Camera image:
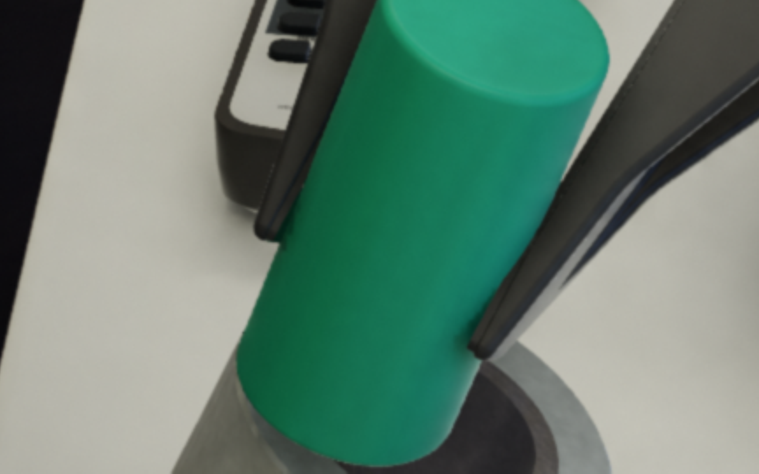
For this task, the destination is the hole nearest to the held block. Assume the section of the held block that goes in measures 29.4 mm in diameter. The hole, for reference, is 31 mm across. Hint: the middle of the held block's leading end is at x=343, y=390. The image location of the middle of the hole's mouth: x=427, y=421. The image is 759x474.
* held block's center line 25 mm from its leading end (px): x=404, y=244

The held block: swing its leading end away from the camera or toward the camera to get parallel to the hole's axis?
toward

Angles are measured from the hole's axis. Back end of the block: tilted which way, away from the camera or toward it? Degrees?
Toward the camera, 1.9°
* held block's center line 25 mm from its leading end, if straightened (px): x=419, y=247

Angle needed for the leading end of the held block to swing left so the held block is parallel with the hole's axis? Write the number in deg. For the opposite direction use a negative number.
4.2

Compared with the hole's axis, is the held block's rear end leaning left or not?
yes

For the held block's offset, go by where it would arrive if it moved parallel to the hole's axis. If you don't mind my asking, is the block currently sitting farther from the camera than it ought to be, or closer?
closer
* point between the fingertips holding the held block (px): x=367, y=292
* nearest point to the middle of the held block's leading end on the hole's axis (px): x=459, y=362
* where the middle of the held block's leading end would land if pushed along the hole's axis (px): x=311, y=450
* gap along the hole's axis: 10.9 mm
